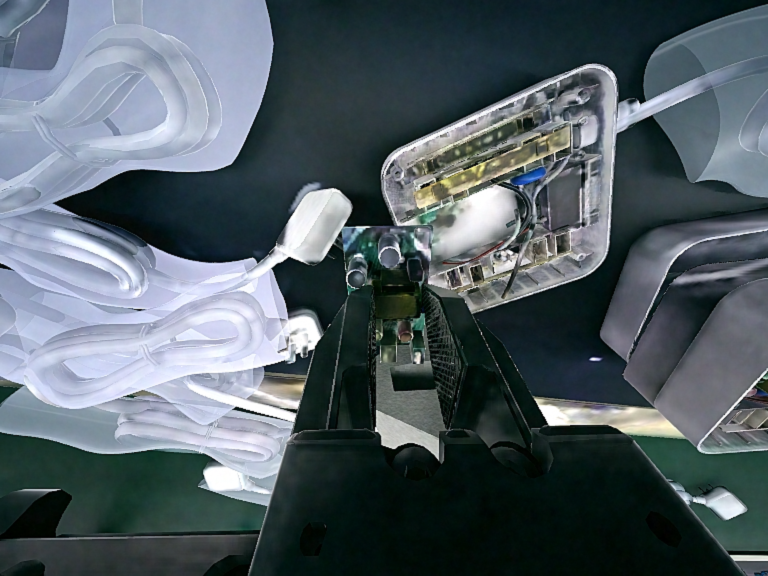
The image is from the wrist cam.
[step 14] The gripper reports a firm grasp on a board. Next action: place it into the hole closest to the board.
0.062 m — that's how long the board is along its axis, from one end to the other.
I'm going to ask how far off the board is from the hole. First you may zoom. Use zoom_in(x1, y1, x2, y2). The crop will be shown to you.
zoom_in(240, 150, 520, 430)
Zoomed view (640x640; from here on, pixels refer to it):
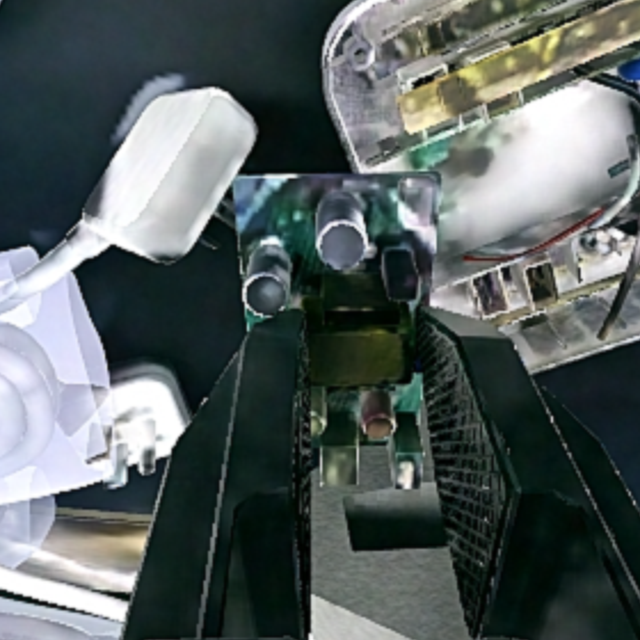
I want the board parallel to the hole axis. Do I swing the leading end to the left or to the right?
right
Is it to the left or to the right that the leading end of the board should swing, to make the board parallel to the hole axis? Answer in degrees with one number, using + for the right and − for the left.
+6.1
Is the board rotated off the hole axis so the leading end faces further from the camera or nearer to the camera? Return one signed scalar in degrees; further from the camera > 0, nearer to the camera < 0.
+0.7
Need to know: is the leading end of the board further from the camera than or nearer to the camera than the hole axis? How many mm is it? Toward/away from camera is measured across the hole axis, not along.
0.7 mm further
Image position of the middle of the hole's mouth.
[429, 514]
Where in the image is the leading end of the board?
[339, 466]
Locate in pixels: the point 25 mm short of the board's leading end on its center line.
[339, 373]
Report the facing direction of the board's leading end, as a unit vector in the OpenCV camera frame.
[0.01, 0.85, 0.53]
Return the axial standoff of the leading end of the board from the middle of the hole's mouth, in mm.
16.1
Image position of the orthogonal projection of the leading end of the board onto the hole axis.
[427, 462]
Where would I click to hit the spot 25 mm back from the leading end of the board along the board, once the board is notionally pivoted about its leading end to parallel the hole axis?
[325, 373]
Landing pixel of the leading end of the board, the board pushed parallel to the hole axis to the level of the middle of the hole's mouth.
[346, 517]
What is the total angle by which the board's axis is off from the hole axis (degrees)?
6.1
